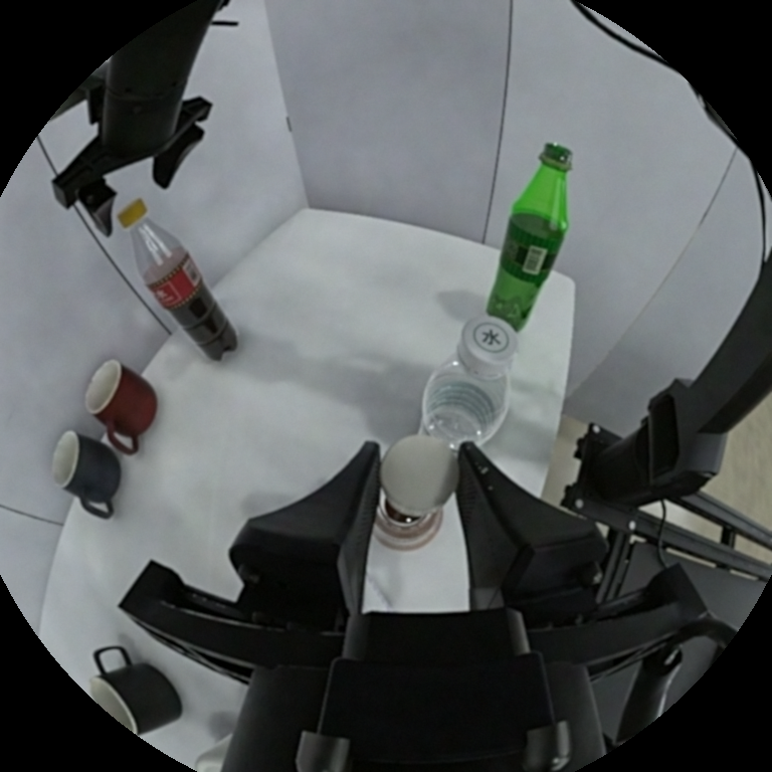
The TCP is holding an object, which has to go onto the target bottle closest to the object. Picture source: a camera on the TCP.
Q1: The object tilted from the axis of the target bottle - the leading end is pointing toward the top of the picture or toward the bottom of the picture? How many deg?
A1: 4° down
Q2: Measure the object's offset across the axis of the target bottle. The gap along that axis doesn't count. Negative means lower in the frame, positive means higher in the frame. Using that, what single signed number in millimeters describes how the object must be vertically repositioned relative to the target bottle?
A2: -8 mm
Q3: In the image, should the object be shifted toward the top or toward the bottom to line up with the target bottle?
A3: Toward the bottom
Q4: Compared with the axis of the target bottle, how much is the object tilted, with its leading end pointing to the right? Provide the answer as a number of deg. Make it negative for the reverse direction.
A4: 1
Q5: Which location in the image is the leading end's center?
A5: [418, 480]
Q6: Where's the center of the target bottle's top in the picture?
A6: [405, 500]
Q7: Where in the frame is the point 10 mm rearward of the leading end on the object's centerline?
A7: [419, 474]
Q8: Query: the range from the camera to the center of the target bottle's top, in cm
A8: 13.1 cm
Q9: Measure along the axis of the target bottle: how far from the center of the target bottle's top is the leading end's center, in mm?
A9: Can't tell exactly from nearly end-on: about 0 to 13 mm. A side view would settle it.
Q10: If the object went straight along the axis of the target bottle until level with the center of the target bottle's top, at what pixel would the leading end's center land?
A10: [417, 481]
